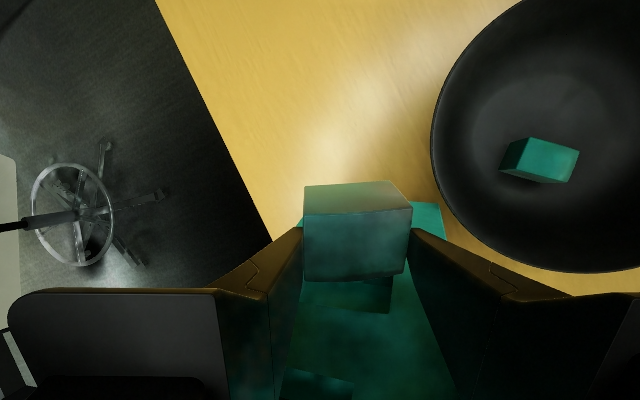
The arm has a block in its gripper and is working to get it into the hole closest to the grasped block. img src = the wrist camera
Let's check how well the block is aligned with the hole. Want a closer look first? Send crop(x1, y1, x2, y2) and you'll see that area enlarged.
crop(260, 140, 480, 360)
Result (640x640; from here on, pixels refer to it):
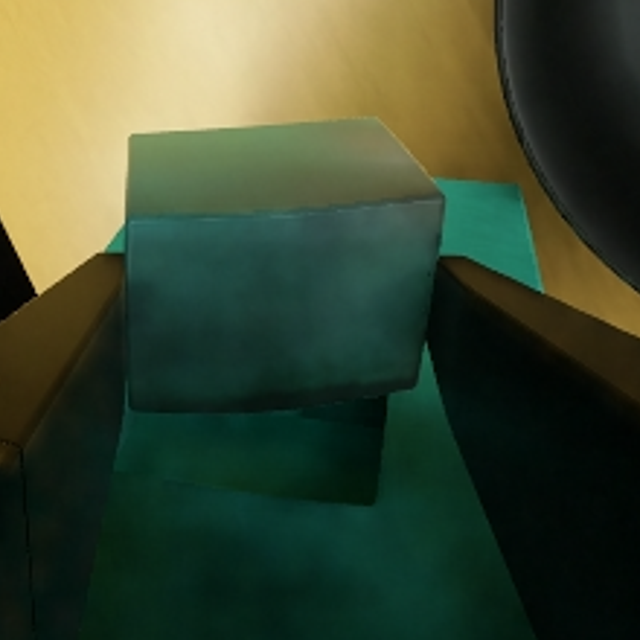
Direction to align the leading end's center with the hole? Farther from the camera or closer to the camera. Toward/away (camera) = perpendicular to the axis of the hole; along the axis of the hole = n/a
farther
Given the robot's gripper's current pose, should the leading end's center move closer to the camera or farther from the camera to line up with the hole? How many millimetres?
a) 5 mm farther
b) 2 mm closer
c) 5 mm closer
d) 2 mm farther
a
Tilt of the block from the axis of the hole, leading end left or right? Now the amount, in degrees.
left, 1°
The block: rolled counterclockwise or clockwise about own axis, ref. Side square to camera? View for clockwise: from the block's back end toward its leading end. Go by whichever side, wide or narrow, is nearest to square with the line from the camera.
counterclockwise
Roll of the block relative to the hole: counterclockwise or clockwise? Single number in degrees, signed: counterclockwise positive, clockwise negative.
20
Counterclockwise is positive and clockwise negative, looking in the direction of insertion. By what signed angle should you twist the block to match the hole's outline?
-20°
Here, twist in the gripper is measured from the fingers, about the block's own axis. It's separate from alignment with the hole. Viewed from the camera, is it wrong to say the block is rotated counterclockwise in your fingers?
No
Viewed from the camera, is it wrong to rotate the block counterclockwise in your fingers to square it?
Yes
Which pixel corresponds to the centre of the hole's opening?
(240, 402)
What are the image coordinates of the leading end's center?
(259, 345)
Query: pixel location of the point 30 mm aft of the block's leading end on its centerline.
(265, 159)
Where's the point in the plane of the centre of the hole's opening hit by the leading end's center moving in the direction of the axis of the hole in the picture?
(258, 423)
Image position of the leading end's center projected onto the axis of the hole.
(240, 326)
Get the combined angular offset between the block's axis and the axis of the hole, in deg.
1°
